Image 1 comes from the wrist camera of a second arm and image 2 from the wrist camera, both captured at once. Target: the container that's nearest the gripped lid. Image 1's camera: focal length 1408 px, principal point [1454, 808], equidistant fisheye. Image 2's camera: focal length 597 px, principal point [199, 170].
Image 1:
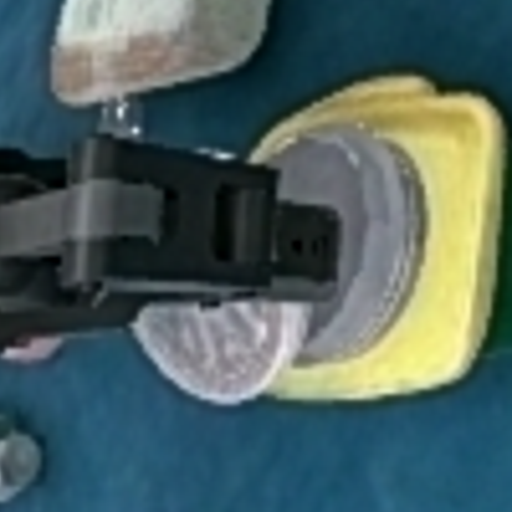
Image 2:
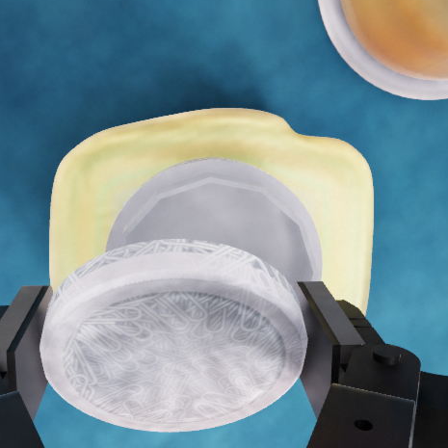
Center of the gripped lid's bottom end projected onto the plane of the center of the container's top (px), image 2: [175, 304]
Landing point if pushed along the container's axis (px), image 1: [263, 274]
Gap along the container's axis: 16.0 mm
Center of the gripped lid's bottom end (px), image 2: [174, 330]
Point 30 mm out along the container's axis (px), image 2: [224, 326]
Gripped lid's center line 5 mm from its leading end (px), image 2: [175, 347]
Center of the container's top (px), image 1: [293, 240]
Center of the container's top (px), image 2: [215, 279]
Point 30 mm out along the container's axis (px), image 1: [211, 232]
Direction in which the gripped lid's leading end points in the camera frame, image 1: [-0.01, -0.67, 0.74]
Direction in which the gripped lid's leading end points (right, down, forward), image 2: [-0.04, -0.61, 0.79]
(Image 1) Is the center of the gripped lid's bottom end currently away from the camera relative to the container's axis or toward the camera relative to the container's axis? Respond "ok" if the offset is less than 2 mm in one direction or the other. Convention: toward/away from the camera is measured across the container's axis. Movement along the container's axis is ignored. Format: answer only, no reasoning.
Away
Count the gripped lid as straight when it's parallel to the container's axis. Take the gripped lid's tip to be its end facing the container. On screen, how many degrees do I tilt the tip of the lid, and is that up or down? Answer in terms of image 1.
27°, down
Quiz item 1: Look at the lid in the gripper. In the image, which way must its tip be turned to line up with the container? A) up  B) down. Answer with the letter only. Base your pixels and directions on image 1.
B
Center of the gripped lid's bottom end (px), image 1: [220, 271]
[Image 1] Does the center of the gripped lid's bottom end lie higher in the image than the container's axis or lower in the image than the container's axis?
Lower
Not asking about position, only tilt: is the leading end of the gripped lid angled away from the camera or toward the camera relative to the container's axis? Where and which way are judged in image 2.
Toward
